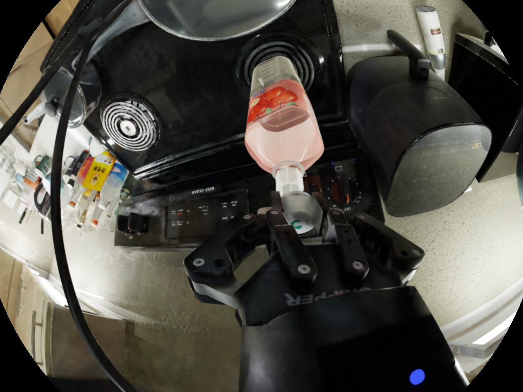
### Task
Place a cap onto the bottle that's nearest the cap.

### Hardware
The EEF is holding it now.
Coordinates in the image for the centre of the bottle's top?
(289, 191)
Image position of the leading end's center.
(295, 203)
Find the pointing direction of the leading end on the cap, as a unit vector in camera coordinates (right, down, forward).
[0.00, -0.70, 0.71]
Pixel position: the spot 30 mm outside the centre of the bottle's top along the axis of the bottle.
(292, 220)
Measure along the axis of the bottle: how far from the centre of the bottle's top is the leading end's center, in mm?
13.8 mm
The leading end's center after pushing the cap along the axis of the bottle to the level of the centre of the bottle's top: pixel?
(294, 190)
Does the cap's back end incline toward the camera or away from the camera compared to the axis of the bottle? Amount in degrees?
Toward, 12°
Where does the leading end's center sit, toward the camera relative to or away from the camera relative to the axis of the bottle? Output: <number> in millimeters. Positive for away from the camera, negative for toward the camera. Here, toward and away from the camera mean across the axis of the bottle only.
-0.4
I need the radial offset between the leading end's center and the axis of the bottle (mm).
4.3 mm
